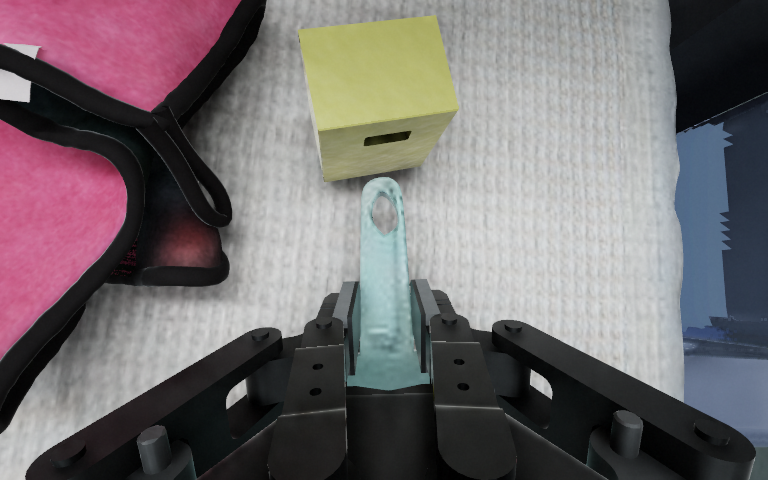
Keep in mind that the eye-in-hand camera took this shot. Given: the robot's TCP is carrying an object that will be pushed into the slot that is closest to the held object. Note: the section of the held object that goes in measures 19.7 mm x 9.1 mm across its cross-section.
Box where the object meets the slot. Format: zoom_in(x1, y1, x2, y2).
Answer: zoom_in(240, 30, 520, 310)
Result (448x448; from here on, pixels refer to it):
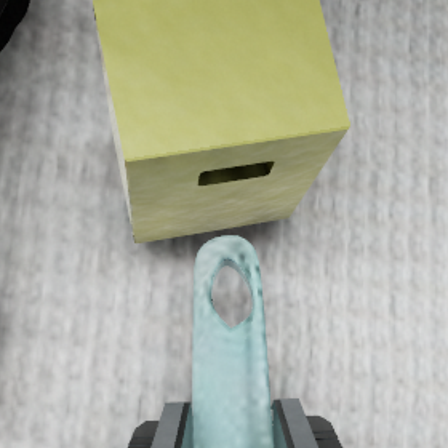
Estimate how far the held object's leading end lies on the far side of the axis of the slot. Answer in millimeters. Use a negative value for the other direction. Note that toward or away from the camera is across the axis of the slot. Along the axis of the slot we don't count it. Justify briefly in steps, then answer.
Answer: Leading end at [227, 239], slot at [235, 173]
Gap along the axis ≈ 13.7 mm
Pushed straight in, it lands at [217, 194]
Its miss has a component of 15.7 px to the far side
Scale that way ≈ 1.28 px/mm
Offset = 15.7 / 1.28 = 12.3 mm
Answer: 12.3
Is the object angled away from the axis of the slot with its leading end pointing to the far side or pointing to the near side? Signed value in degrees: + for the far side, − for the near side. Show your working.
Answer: If it were straight, the object would be seen about 75° from end-on
It's seen about 70° from end-on
Its back end leans 75 - 70 = 5° to the near side, so its leading end points to the far side
Answer: 5
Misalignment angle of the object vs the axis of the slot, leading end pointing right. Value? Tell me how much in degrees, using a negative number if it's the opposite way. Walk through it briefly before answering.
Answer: Leading end at [227, 239]
50 mm back along its center line: [233, 412]
If it were straight, that would be at [264, 409]
The difference has a component of 30.1 px left
At about 3.6 px/mm, that's 30.1 / 3.6 = 8.4 mm
Its back end leans asin(8.4 / 50) = 10° that way, so its leading end points right
Answer: 10
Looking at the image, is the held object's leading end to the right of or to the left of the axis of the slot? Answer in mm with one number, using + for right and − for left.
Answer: -6.3
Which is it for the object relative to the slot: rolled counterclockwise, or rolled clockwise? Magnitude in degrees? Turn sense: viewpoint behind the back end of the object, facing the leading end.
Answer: Counterclockwise, 7 degrees
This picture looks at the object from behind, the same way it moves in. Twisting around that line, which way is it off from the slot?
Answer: Counterclockwise.
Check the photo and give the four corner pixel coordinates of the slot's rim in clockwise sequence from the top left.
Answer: [199, 172], [275, 160], [268, 175], [197, 186]
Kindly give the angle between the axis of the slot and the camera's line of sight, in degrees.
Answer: 69 degrees
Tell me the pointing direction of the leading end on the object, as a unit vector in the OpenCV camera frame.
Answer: [-0.04, -0.98, 0.18]
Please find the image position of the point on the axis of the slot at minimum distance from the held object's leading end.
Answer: [246, 222]
